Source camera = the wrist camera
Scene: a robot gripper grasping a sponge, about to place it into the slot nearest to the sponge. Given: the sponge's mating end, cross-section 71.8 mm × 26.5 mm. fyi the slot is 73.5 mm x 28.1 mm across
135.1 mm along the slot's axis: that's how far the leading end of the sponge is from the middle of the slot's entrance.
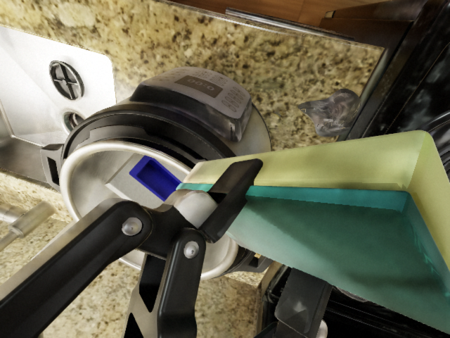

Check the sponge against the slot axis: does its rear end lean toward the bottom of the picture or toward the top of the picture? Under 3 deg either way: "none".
down

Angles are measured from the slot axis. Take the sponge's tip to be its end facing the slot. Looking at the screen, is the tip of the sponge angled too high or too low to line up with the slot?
Too high

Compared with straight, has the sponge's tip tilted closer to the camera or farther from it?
Farther from the camera.

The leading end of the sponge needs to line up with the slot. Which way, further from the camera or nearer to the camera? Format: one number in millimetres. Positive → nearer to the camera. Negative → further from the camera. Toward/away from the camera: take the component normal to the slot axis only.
-7.0

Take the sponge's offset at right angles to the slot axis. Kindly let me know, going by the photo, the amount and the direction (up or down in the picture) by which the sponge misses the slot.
Down, 19.4 mm

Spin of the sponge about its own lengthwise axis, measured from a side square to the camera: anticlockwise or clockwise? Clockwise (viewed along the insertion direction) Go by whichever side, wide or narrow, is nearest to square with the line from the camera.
clockwise
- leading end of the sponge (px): (220, 205)
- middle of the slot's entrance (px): (166, 186)
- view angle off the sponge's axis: 32 deg
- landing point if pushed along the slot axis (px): (160, 201)
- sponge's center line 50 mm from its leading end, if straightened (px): (268, 209)
